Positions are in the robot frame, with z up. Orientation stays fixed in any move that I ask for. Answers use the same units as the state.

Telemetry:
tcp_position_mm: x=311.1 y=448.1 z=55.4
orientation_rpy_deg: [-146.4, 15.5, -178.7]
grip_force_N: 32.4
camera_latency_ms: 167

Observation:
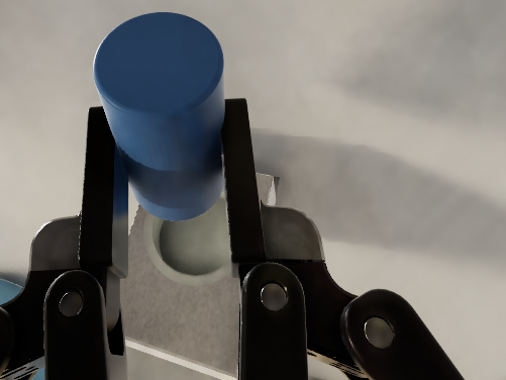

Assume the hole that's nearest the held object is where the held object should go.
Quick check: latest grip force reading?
32.4 N
